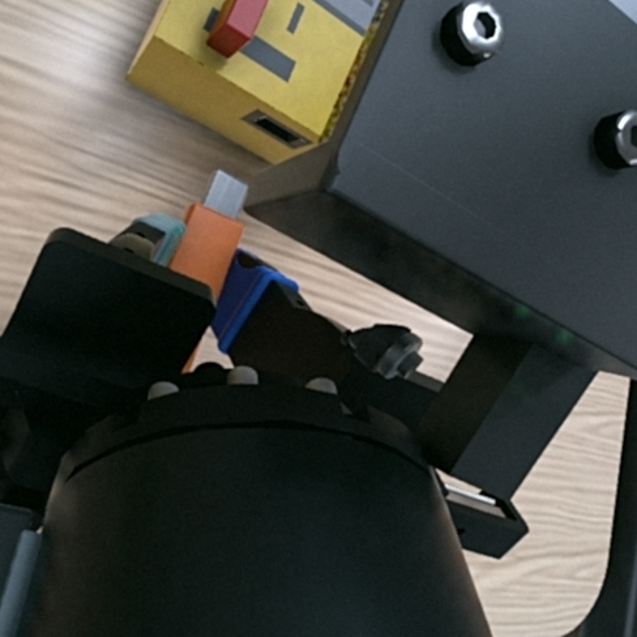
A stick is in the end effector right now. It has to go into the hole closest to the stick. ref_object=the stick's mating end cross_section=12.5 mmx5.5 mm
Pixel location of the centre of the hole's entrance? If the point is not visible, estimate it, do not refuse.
[276, 130]

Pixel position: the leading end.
[231, 176]

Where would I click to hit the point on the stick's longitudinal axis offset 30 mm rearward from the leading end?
[199, 258]

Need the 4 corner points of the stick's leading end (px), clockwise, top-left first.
[212, 169], [218, 167], [250, 183], [244, 185]

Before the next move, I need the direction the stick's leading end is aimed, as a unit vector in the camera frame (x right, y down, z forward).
[0.36, -0.92, 0.18]

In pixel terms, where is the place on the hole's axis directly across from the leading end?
[253, 186]

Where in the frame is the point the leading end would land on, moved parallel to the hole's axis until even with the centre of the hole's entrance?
[254, 120]

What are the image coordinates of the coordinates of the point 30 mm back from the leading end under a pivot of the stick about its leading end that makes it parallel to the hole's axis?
[197, 257]

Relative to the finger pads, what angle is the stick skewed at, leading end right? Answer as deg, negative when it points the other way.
0

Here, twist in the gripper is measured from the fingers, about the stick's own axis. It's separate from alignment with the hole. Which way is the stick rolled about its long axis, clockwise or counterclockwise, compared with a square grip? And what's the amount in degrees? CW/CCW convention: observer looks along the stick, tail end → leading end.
Clockwise, 1°

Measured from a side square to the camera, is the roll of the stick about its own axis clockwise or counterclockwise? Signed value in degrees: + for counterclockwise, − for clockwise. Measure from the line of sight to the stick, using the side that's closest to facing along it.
-16

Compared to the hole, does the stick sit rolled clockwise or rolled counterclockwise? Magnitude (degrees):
Counterclockwise, 3°

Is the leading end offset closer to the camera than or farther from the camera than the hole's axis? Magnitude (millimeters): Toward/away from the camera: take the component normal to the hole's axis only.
Closer, 1.1 mm
